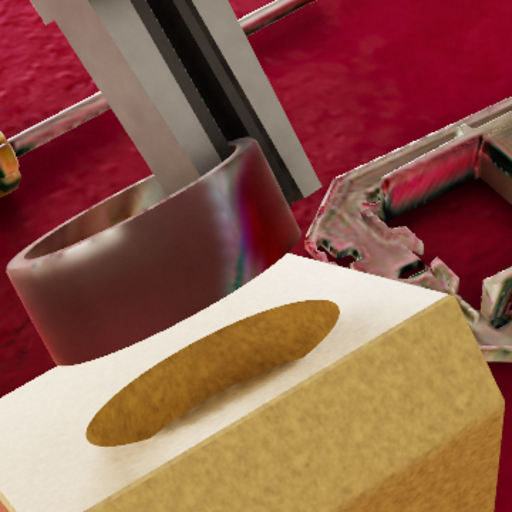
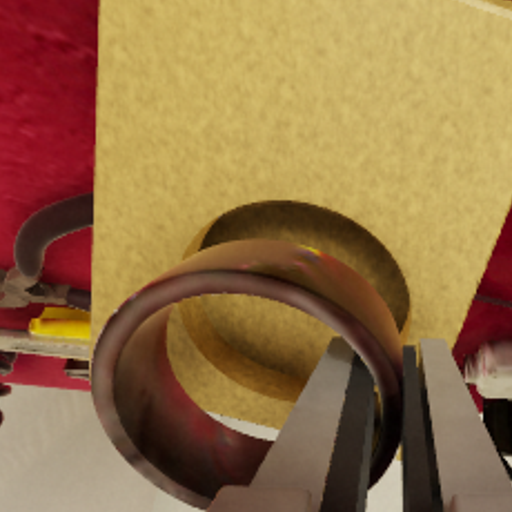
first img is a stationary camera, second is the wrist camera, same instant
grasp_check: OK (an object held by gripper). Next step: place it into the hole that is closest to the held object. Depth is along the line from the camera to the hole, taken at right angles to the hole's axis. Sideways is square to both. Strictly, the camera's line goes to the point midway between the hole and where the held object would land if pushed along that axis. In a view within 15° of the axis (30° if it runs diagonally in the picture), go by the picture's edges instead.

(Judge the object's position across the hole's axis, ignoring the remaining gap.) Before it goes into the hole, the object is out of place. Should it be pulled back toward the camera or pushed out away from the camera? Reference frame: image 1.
Pushed out

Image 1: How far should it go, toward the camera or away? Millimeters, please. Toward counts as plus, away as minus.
-2.6 mm

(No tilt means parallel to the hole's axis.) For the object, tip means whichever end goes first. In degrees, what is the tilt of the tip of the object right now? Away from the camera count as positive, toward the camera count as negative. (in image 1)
-3°

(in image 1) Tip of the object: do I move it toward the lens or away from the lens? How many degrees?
Away from the lens, 3°
